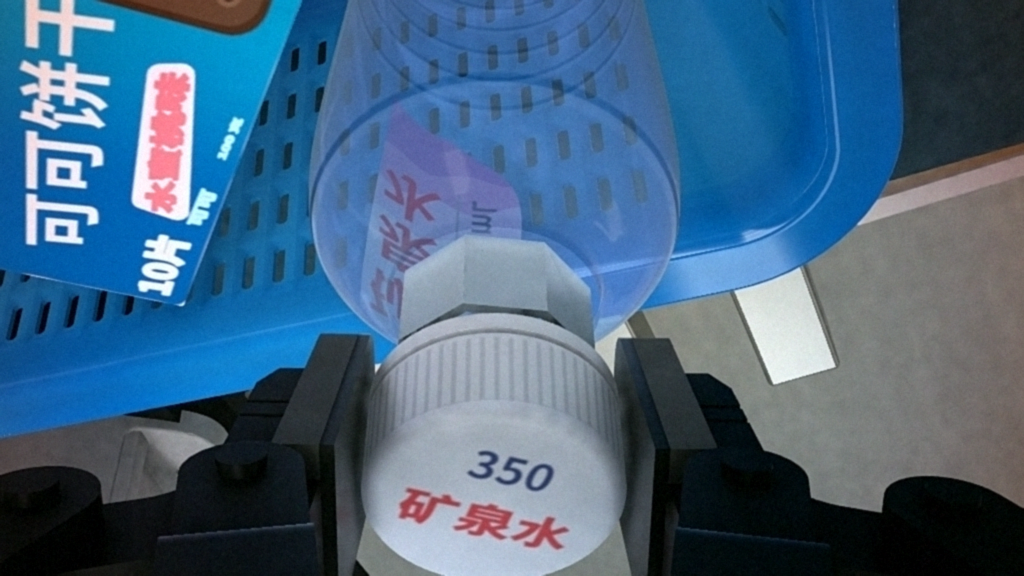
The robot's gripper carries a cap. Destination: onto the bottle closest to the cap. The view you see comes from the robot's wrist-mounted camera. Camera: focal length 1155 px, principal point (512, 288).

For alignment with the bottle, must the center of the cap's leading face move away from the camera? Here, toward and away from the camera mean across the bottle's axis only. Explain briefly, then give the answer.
Leading end at (494, 406), bottle at (493, 376)
Gap along the axis ≈ 2.2 mm
Pushed straight on, it lands at (494, 393)
Its miss has a component of 16.8 px away from the camera
Scale that way ≈ 5.1 px/mm
Offset = 16.8 / 5.1 = 3.3 mm
Final answer: No
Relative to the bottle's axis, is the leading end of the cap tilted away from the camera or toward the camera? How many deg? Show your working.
If it were straight, the cap would be seen about 49° from end-on
It's seen about 45° from end-on
Its back end leans 49 - 45 = 4° toward the camera, so its leading end points away from the camera
Final answer: Away, 4 degrees
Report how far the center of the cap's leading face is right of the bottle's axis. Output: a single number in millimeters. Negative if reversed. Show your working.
Leading end at (494, 406), bottle at (493, 376)
Gap along the axis ≈ 2.2 mm
Pushed straight on, it lands at (494, 393)
Its miss has a component of 0.6 px right
Scale that way ≈ 7.52 px/mm
Offset = 0.6 / 7.52 = 0.1 mm
Final answer: 0.1
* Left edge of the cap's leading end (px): (369, 405)
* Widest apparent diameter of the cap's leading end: 249 px
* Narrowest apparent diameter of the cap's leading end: 176 px
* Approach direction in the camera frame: [-0.01, -0.68, 0.74]
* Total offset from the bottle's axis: 3.3 mm
